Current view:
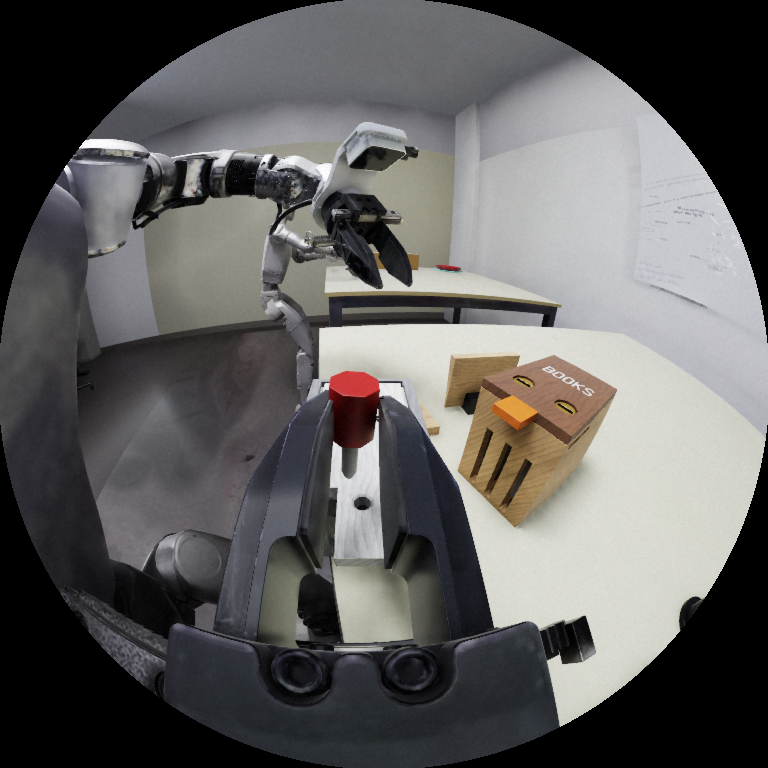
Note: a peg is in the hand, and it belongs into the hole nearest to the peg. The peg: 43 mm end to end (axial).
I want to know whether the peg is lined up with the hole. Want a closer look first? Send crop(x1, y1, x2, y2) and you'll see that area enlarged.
crop(310, 410, 430, 530)
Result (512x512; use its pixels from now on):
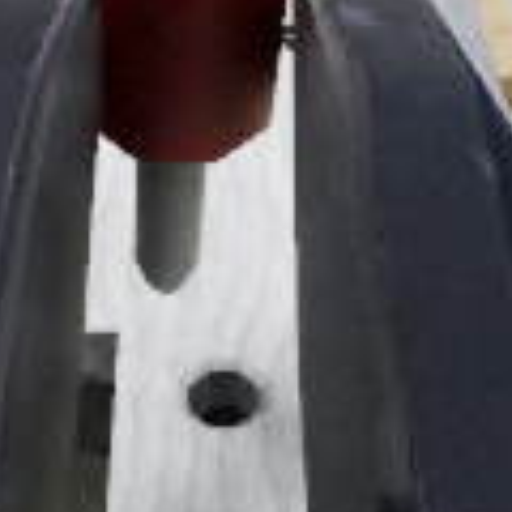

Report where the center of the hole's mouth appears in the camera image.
[223, 392]

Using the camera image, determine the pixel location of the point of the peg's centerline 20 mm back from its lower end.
[173, 127]

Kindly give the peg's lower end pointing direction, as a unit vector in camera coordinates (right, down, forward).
[-0.12, 0.86, 0.49]

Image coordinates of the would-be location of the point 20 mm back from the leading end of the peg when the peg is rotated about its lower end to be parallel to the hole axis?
[152, 125]

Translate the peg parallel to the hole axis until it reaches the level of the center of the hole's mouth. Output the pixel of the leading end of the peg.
[173, 375]

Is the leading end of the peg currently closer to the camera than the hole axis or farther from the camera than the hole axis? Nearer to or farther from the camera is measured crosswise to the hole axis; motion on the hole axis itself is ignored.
Farther

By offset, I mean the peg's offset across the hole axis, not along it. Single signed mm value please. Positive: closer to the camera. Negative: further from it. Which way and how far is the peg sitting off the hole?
-2.6

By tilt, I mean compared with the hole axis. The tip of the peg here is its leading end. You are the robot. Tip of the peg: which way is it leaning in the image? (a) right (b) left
b

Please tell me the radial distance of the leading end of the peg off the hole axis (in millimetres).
5.5
